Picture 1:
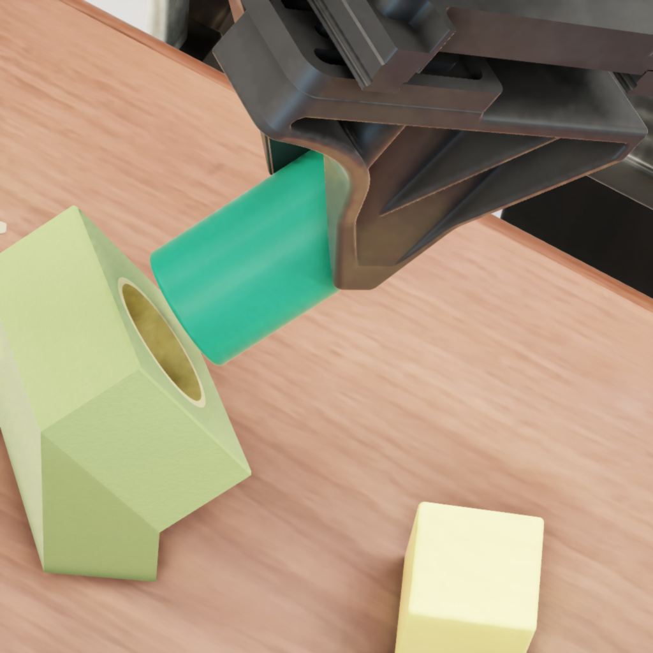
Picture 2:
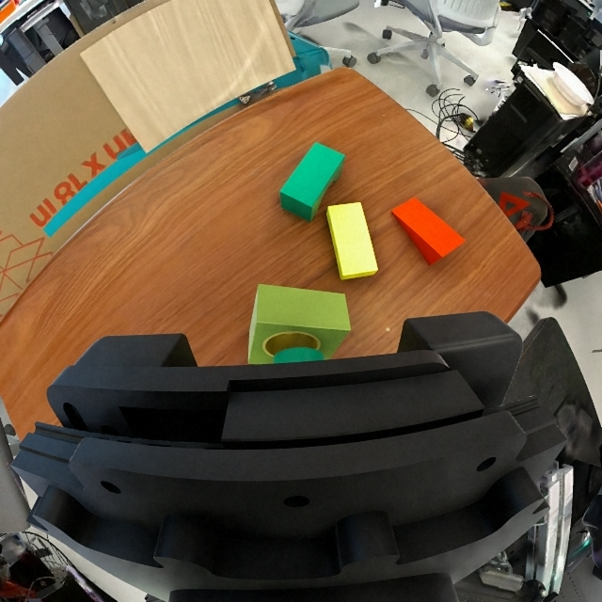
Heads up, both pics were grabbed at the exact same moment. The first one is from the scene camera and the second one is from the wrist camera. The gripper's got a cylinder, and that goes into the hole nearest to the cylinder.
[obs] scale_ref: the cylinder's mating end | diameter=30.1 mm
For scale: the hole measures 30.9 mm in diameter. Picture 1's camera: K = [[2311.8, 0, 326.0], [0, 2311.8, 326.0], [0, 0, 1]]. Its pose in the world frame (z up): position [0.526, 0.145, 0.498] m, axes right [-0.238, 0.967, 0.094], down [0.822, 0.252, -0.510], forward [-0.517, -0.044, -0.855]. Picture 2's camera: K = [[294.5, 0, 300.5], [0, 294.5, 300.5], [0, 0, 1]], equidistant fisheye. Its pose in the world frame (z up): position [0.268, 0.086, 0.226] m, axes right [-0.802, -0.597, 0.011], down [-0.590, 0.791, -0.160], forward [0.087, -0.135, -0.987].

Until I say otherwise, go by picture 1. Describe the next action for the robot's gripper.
Move the cylinder 3 mm down in the image and 2 mm toward the camera. Then push it straight in.
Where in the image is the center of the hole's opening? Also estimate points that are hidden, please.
(162, 342)
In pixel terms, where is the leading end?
(184, 310)
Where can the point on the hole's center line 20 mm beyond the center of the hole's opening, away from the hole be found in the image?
(236, 294)
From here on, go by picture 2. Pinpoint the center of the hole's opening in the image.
(291, 346)
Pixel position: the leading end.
(298, 358)
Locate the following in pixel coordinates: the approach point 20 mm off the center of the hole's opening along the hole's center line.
(292, 378)
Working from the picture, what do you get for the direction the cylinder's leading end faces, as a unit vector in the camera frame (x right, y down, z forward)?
[-0.05, -0.81, 0.58]
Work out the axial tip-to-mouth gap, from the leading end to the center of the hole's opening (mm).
8
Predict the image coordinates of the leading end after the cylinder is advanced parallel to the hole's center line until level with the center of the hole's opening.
(298, 346)
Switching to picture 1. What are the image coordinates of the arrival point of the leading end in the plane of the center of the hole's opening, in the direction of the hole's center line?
(155, 329)
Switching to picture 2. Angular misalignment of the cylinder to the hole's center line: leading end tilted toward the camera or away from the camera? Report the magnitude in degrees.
2° toward
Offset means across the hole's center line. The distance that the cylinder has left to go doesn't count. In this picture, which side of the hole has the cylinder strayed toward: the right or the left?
It has strayed toward the right.
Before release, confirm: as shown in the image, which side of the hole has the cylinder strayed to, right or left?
Right
